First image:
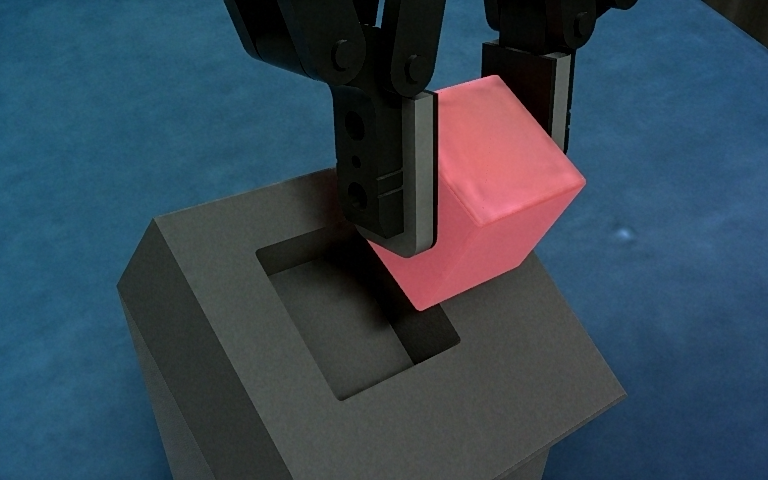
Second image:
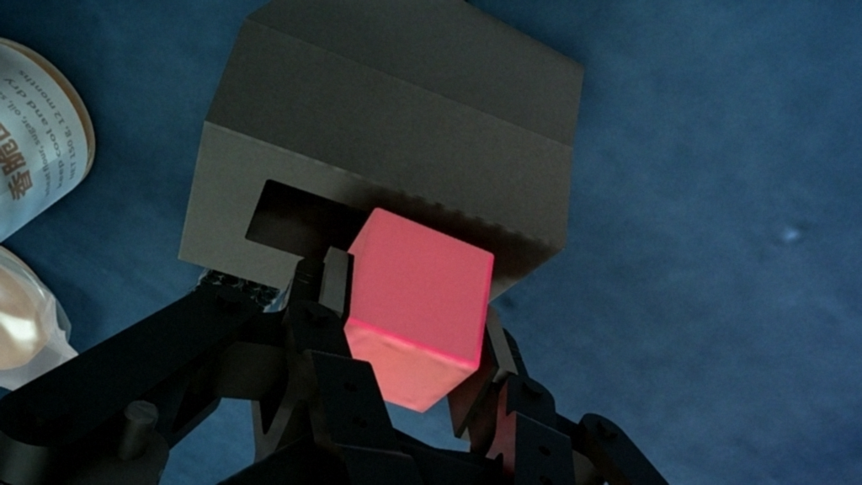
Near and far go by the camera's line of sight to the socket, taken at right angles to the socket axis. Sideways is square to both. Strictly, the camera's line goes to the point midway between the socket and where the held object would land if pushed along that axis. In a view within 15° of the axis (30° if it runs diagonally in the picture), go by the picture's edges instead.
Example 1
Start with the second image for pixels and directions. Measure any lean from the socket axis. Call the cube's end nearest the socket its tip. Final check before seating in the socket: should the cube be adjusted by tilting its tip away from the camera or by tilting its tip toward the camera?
It should be adjusted by tilting its tip 8° toward the camera.
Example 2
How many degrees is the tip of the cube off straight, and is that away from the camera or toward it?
8°, away from the camera
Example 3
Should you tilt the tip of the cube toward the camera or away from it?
toward
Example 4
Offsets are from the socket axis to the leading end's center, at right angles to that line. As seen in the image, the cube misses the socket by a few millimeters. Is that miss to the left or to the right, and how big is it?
To the right, 27.3 mm
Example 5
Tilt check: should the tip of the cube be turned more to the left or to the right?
left
